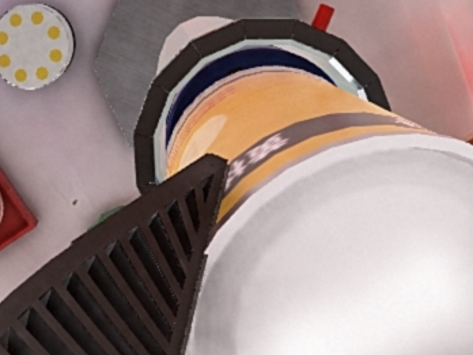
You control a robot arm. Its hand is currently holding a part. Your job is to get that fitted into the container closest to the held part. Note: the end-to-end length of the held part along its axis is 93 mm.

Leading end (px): [271, 173]
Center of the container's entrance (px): [270, 154]
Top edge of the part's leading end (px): [269, 65]
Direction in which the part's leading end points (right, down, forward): [-0.31, -0.16, 0.94]
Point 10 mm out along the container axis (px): [276, 162]
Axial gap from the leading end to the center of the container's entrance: 4 mm
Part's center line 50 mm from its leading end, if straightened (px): [313, 236]
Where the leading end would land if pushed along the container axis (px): [269, 170]
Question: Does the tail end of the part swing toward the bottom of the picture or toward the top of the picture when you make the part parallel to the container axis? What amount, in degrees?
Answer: 0°
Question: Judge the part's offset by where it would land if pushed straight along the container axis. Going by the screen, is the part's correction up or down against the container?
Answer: The correction is up on the screen.
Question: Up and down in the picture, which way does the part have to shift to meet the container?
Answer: Up
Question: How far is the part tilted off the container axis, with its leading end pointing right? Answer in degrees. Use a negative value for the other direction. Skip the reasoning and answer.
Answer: -1
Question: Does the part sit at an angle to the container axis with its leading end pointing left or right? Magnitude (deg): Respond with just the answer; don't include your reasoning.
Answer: Left, 1°
